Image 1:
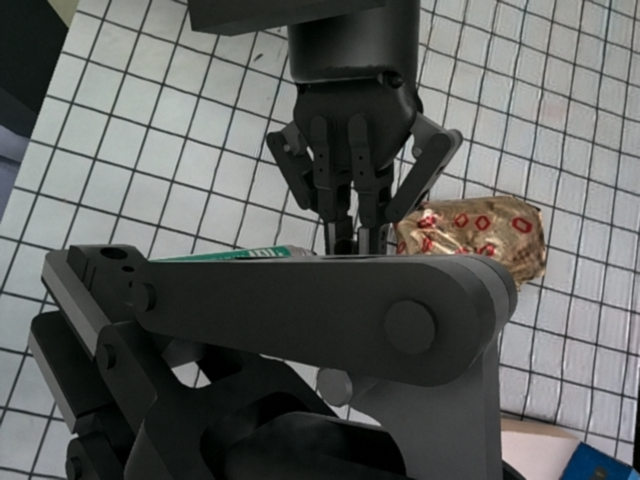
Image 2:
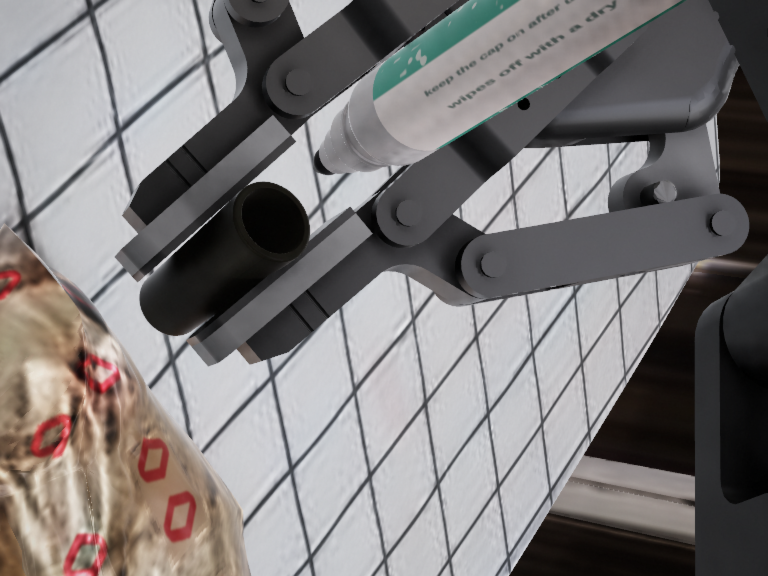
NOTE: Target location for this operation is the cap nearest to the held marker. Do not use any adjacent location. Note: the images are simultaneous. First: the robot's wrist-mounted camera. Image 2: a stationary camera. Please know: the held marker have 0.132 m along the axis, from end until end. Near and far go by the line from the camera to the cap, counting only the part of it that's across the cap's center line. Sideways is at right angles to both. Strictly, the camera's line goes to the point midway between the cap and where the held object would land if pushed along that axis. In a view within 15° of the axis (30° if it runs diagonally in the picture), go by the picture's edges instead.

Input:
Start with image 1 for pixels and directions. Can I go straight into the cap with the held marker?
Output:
No. Tilt the held marker's tail end 10° up in the image and 3° away from the camera, pivoting on its leading end. Shift the held marker 6.9 mm up in the image and 2.6 mm towards the camera. Then push it straight in.
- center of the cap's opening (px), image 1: (343, 248)
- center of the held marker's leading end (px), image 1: (316, 254)
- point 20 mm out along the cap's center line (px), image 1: (328, 245)
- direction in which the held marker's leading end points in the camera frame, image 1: [0.51, -0.05, 0.86]
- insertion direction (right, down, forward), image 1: [0.52, 0.12, 0.84]
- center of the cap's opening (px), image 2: (273, 220)
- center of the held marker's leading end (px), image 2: (316, 168)
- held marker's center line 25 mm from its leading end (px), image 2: (383, 124)
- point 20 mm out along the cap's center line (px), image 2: (328, 175)
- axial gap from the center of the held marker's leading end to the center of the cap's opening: 27.1 mm
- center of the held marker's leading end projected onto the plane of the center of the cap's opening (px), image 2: (242, 230)
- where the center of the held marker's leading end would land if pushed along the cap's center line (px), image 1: (338, 258)

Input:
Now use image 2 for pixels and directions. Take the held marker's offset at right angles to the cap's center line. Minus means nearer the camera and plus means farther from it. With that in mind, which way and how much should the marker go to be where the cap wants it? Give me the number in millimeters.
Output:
+7.0 mm

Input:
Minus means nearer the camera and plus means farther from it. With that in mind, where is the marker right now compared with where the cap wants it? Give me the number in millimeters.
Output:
-7.0 mm
